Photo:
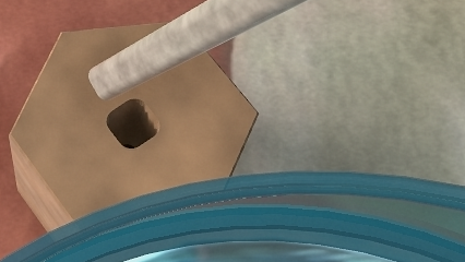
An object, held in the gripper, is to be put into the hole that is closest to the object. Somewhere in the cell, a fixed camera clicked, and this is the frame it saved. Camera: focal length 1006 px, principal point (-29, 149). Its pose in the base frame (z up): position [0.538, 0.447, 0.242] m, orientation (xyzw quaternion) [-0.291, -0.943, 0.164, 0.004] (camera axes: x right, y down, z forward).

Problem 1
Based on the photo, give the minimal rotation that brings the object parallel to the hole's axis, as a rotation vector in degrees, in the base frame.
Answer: [19, 17, 0]
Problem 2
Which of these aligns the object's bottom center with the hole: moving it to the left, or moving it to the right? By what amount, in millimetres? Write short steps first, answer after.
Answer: Bottom at (105, 81), hole at (133, 123)
Gap along the axis ≈ 21.4 mm
Pushed straight in, it lands at (101, 120)
Its miss has a component of 31.5 px to the left
Scale that way ≈ 4.9 px/mm
Offset = 31.5 / 4.9 = 6.4 mm
=> right, 6.4 mm
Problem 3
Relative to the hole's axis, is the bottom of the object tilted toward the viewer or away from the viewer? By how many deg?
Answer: away, 2°
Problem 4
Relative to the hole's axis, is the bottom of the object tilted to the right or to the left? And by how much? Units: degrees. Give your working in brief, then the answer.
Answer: Bottom at (105, 81)
30 mm back along its center line: (192, 34)
If it were straight, that would be at (112, 10)
The difference has a component of 82.5 px to the right
At about 6.39 px/mm, that's 82.5 / 6.39 = 12.9 mm
Its top leans asin(12.9 / 30) = 25° that way, so its bottom points to the left
=> left, 25°
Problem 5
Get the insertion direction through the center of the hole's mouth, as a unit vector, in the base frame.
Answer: [0.00, 0.00, -1.00]
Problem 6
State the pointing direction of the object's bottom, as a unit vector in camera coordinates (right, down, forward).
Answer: [-0.34, 0.19, 0.92]
